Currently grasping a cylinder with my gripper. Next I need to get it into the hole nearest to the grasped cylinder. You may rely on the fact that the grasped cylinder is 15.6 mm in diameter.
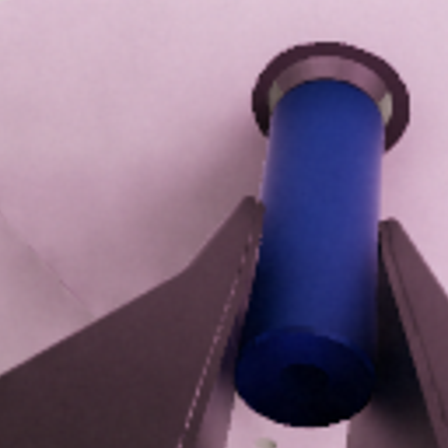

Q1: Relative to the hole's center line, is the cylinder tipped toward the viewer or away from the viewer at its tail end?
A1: Toward

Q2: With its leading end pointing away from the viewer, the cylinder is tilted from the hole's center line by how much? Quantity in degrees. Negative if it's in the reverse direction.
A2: 5.9

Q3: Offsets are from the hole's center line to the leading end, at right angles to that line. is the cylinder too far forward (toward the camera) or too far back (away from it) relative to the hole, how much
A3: too far back, 2 mm

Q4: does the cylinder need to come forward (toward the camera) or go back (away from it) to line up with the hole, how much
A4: forward, 2 mm
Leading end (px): (327,124)
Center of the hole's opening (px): (329,106)
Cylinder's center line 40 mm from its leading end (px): (308,324)
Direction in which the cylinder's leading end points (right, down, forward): [0.06, -0.62, 0.78]
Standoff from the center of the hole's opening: 2 mm
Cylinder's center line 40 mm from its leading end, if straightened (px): (304,348)
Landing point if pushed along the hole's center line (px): (328,116)
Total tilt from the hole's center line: 5.9°
